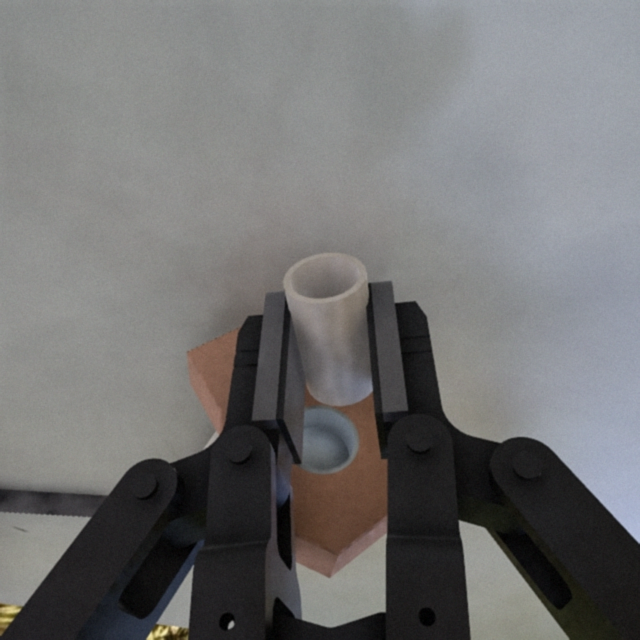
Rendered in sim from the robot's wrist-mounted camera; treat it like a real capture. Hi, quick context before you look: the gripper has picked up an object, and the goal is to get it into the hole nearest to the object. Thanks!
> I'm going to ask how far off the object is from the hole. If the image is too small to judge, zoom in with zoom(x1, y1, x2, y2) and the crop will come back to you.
zoom(200, 230, 510, 540)
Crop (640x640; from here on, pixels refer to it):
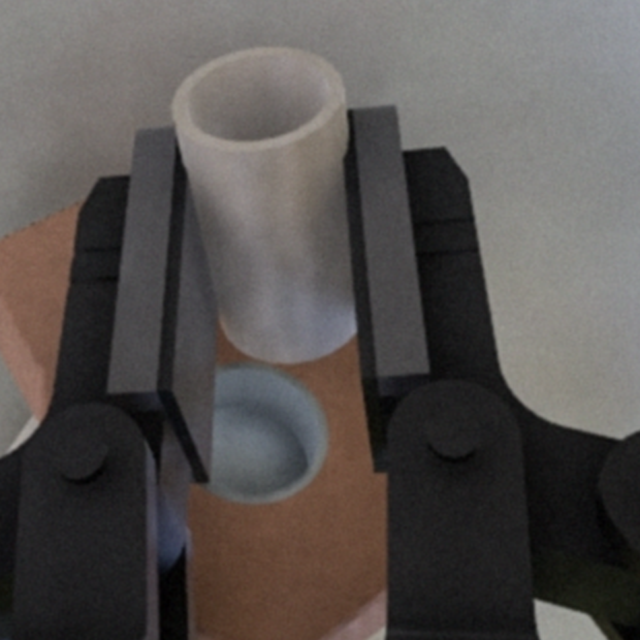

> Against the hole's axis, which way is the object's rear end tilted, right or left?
left

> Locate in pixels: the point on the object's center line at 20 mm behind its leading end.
[273, 191]

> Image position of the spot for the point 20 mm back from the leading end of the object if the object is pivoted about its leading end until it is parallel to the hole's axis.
[316, 206]

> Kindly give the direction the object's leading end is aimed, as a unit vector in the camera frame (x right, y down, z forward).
[0.14, 0.75, 0.64]

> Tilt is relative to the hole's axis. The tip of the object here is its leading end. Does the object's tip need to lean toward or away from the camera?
It needs to lean away from the camera.

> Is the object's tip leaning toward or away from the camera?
It's leaning toward the camera.

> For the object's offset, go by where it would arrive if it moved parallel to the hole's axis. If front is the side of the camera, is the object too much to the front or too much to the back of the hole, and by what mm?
Too much to the back, 4.0 mm.

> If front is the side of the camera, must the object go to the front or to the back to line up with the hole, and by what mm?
To the front, 4.0 mm.

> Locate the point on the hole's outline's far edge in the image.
[263, 370]

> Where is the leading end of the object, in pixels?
[292, 306]

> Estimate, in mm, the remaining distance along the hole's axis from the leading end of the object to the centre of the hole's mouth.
25.7 mm

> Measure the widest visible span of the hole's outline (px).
143

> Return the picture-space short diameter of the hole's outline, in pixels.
125

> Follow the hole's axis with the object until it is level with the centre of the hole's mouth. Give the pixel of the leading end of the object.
[268, 409]

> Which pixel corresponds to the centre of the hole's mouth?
[249, 429]

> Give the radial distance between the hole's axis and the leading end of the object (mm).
4.5
